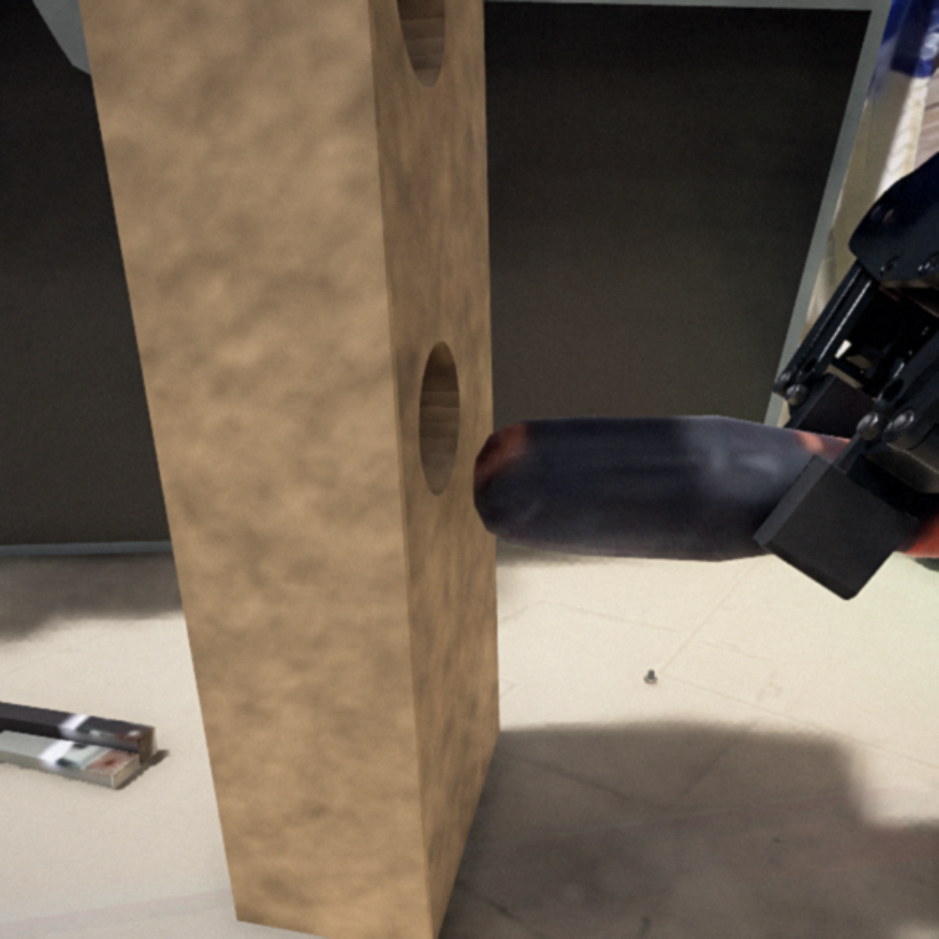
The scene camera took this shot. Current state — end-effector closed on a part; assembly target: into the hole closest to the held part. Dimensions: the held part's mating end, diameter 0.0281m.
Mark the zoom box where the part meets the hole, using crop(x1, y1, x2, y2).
crop(390, 250, 880, 740)
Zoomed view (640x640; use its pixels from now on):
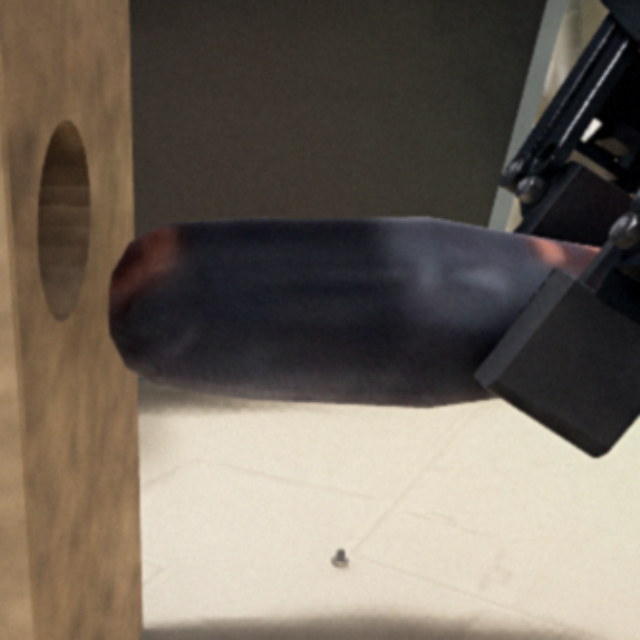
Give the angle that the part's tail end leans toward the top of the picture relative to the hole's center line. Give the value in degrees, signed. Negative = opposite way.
1
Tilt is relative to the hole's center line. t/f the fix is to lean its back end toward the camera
true
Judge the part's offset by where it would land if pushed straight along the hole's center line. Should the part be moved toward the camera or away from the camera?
toward the camera
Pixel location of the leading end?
(108, 304)
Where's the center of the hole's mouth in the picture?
(66, 221)
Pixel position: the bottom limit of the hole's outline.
(62, 322)
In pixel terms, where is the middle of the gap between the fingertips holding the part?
(513, 363)
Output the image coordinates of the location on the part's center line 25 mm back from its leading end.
(273, 308)
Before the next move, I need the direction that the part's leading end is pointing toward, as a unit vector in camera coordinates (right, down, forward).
[-0.99, -0.02, 0.10]
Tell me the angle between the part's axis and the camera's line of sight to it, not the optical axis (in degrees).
85
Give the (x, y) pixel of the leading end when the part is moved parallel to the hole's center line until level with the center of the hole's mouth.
(75, 303)
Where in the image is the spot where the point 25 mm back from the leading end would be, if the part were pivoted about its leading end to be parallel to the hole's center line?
(272, 313)
